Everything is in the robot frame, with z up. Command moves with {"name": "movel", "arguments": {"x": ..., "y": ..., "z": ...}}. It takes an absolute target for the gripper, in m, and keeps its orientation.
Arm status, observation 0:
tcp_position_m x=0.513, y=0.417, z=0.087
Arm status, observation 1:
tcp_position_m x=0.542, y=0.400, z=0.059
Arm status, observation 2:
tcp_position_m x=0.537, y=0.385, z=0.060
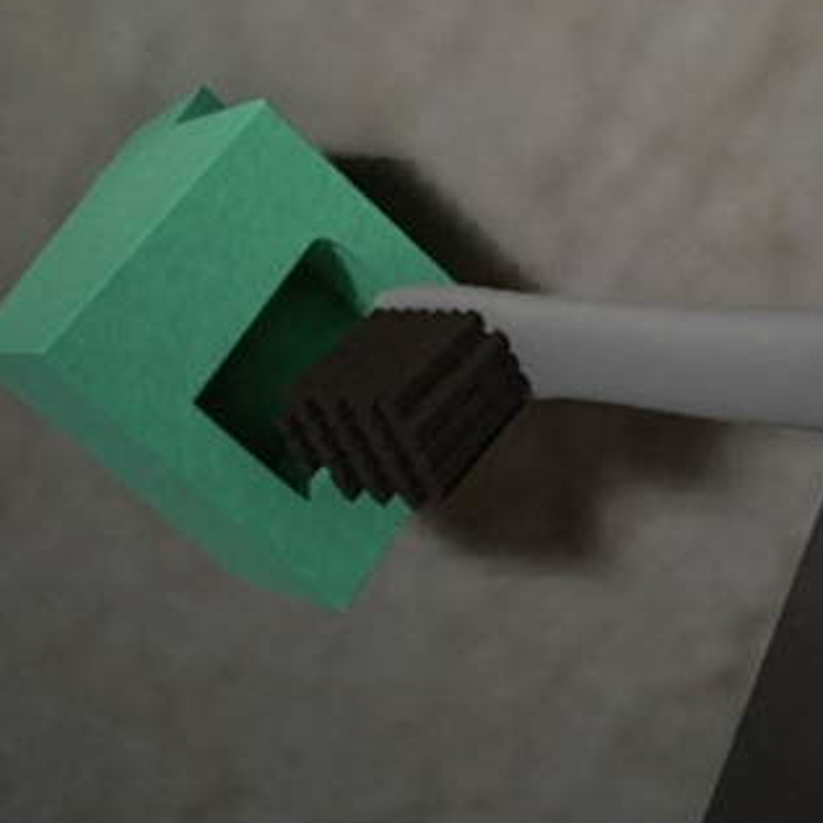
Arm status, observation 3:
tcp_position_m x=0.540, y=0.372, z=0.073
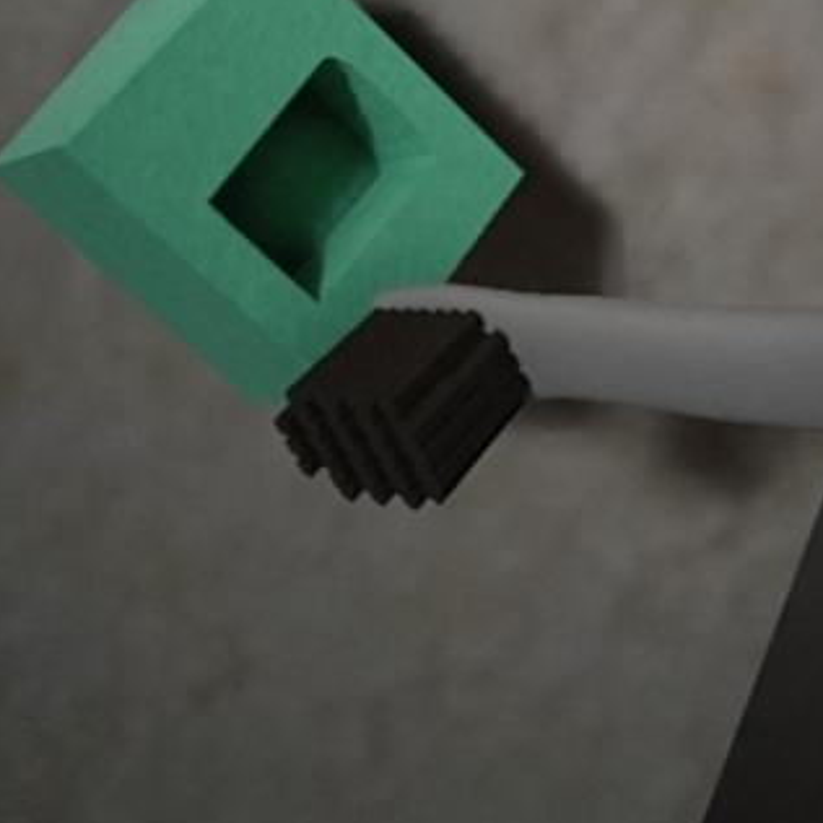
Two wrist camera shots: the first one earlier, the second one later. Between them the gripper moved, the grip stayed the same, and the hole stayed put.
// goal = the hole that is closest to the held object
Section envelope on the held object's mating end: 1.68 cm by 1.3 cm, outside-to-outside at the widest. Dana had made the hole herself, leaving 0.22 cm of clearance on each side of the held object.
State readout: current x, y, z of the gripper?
x=0.540, y=0.372, z=0.073
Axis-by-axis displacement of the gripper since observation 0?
x=0.027, y=-0.045, z=-0.014
